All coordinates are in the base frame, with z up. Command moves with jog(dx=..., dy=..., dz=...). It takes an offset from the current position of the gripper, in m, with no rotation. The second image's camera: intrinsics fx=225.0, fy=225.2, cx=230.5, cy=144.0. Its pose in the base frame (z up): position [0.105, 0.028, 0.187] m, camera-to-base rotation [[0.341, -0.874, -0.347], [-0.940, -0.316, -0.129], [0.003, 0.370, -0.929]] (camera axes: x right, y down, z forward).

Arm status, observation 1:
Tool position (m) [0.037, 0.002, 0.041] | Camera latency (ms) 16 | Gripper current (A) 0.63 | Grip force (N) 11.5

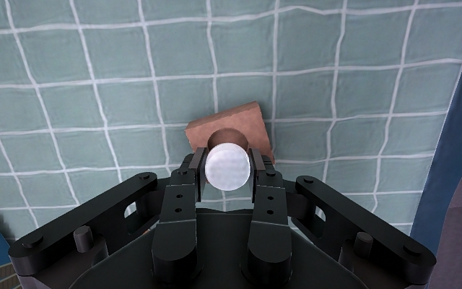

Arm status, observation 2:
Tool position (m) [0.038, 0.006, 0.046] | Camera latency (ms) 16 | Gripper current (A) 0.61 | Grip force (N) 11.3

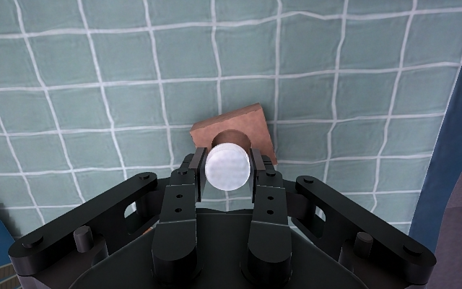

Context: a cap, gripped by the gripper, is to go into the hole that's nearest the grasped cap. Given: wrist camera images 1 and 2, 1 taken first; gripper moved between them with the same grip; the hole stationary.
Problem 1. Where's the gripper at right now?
[0.038, 0.006, 0.046]
